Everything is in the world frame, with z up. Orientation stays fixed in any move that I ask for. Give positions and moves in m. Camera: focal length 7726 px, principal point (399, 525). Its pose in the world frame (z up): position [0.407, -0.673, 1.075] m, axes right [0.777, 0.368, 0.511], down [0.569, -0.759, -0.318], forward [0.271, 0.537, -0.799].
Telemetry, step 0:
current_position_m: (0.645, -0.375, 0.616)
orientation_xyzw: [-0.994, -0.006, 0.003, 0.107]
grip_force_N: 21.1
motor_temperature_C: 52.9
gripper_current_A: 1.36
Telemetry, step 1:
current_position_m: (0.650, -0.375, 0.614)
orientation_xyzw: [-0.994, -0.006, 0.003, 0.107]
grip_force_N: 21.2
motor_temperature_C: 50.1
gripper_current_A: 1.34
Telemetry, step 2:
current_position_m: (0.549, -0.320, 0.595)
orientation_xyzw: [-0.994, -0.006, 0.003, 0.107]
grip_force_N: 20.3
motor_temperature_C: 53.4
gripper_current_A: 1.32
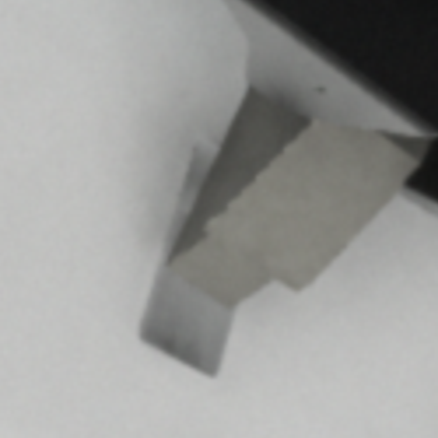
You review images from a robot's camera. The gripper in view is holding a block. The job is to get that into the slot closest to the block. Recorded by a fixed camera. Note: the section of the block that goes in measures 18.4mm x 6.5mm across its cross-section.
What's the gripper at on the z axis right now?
0.595 m
